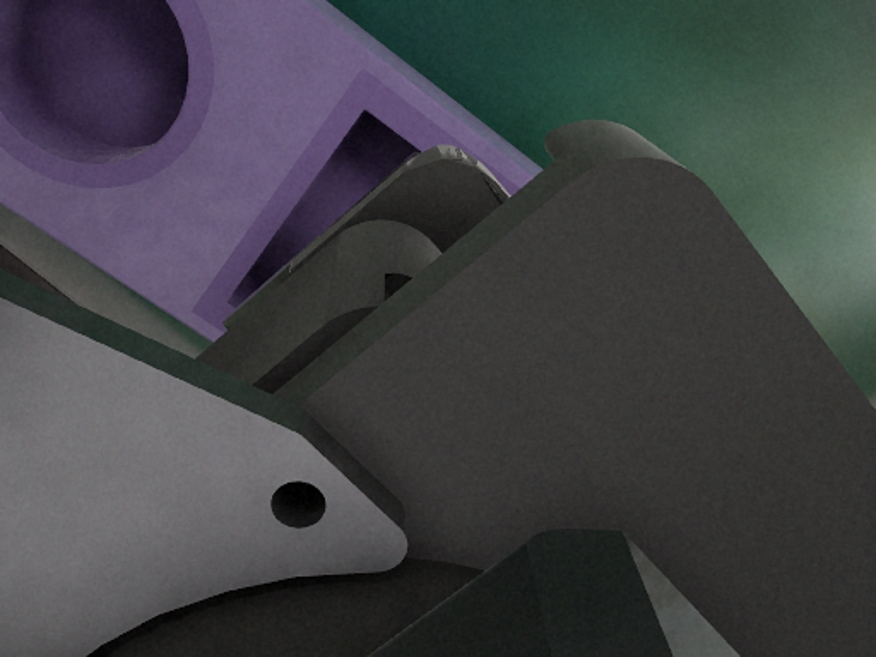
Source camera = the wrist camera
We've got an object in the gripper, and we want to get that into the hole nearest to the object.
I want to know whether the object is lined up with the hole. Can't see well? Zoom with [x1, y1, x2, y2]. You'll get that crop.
[120, 90, 630, 600]
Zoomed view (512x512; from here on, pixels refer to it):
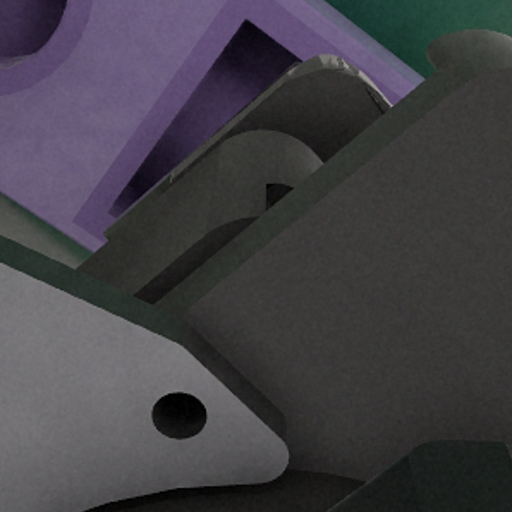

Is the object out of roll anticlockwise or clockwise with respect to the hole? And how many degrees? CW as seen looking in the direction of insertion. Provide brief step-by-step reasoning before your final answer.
Across its leading end, its midline runs from x=175, y=296 to x=365, y=137
Matched to the hole, that would run from x=195, y=311 to x=345, y=119
So it's rolled about 12° clockwise
So: Clockwise, 12°

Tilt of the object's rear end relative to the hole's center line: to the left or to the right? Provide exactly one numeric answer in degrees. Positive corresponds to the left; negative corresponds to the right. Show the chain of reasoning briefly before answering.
Leading end at x=267, y=219
10 mm back along its center line: x=267, y=236
If it were straight, that would be at x=266, y=235
The difference has a component of 1.3 px to the right
At about 5.15 px/mm, that's 1.3 / 5.15 = 0.3 mm
Its rear end leans asin(0.3 / 10) = 2° that way, so its leading end points to the left
So: -2

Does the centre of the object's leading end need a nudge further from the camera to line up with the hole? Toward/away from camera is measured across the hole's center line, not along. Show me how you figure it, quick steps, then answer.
Leading end at x=267, y=219, hole at x=253, y=175
Gap along the axis ≈ 21.0 mm
Pushed straight in, it lands at x=270, y=189
Its miss has a component of 11.9 px further from the camera
Scale that way ≈ 4.26 px/mm
Offset = 11.9 / 4.26 = 2.8 mm
So: No
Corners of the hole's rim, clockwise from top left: x=245, y=18, x=403, y=137, x=260, y=315, x=106, y=212
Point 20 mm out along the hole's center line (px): x=249, y=202
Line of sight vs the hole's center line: 16°
